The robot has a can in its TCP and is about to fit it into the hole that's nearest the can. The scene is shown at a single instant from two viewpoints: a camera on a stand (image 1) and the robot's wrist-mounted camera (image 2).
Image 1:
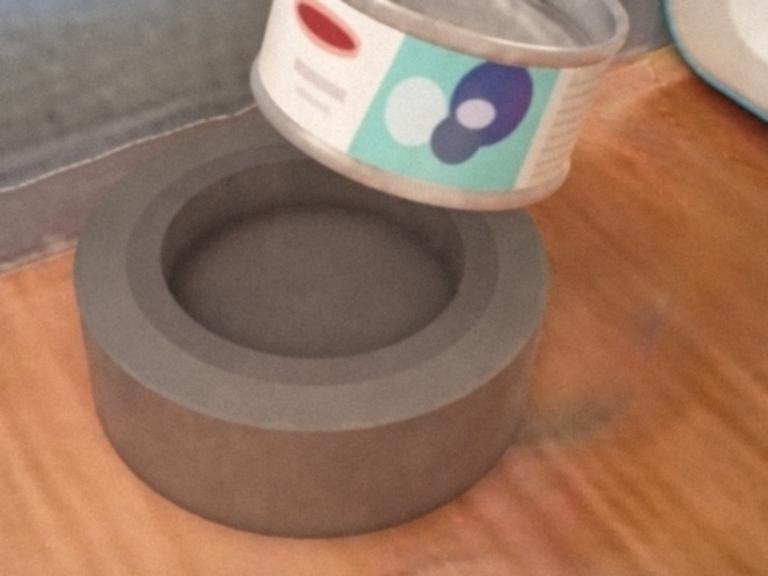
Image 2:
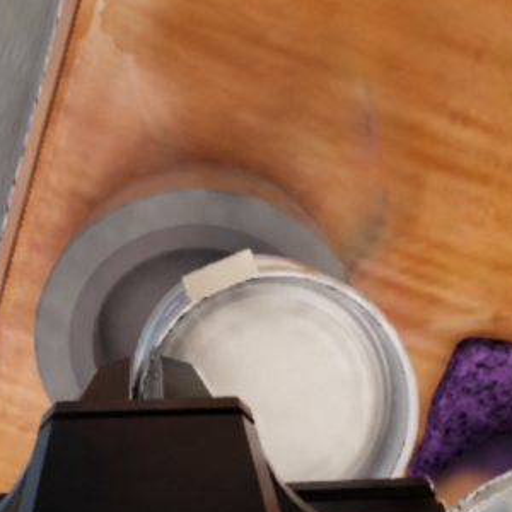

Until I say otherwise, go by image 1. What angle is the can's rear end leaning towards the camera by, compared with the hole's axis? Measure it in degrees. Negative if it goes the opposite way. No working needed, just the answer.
-8
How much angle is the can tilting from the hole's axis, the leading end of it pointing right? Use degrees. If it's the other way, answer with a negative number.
-13
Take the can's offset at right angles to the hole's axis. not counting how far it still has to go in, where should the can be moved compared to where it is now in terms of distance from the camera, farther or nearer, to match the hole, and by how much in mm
farther, 2.4 mm
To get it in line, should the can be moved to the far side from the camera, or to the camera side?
To the far side from the camera, 2.4 mm.
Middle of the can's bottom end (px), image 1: (410, 119)
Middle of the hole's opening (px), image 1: (314, 249)
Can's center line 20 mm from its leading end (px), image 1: (441, 28)
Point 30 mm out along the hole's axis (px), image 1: (315, 138)
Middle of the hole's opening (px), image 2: (197, 347)
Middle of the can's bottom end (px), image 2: (255, 377)
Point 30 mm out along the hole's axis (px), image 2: (195, 395)
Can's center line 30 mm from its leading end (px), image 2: (275, 409)
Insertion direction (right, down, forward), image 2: [0.02, -0.27, 0.96]
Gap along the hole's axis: 37.6 mm
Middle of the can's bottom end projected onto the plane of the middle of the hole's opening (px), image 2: (250, 319)
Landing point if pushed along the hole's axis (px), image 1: (399, 260)
